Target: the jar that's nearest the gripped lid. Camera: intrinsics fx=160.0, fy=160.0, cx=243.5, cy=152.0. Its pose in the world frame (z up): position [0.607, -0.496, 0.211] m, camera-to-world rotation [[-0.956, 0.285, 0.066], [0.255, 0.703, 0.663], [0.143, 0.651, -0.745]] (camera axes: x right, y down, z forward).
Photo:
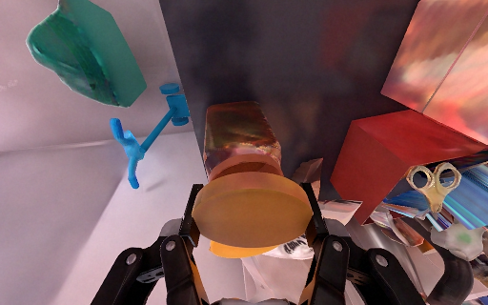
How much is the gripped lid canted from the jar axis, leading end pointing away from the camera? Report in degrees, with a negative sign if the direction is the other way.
2
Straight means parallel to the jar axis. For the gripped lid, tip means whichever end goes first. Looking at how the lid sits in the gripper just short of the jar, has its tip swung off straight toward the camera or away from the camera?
Its tip has swung 2° away from the camera.
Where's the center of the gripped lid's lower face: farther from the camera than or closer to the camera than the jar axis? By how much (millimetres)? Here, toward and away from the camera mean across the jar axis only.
Closer, 22.6 mm
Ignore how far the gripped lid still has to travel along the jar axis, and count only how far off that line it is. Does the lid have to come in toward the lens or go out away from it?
out
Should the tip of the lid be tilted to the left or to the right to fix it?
The tip should be tilted to the left.
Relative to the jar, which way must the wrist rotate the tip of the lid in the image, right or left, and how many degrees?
Left, 9 degrees
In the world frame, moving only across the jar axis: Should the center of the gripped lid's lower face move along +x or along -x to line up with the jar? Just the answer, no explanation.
+x
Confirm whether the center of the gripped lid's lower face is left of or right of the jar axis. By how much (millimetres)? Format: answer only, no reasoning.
Left, 0.2 mm
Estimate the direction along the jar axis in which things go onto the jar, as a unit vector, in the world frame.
[0.00, 0.00, -1.00]
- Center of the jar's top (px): x=247, y=188
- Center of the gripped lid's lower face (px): x=251, y=209
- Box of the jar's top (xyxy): [208, 160, 284, 208]
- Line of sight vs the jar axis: 54°
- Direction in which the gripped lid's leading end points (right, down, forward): [0.01, -0.64, 0.77]
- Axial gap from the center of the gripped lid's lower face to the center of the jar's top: 35.0 mm
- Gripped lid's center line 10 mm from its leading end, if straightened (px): x=253, y=223
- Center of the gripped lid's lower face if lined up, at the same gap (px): x=254, y=223
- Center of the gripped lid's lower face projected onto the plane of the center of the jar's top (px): x=244, y=173
